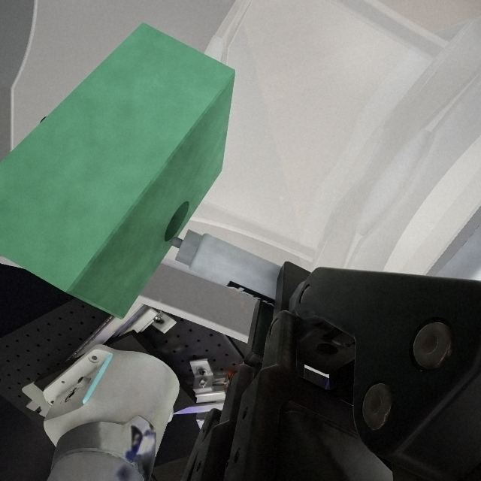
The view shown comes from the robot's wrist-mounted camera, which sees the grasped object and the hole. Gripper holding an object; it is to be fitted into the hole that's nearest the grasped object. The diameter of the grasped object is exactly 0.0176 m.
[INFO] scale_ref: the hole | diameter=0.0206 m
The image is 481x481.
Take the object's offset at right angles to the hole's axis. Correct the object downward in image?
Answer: No

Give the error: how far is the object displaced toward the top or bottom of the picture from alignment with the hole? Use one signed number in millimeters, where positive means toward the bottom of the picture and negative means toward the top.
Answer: +8 mm

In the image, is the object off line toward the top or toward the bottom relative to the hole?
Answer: Toward the bottom

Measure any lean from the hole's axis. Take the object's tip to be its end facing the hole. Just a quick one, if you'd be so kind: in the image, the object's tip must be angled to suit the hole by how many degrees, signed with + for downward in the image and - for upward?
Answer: -5.2°

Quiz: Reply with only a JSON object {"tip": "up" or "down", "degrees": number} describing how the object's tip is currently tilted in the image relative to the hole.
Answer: {"tip": "down", "degrees": 5.2}

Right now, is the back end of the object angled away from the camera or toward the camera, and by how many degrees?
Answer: Away from the camera, 10.6 degrees

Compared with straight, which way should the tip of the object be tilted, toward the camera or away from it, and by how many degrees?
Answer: Away from the camera, 10.6°

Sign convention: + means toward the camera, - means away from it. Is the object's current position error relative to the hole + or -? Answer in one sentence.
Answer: The error is +.

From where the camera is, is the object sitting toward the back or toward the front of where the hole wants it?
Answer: front
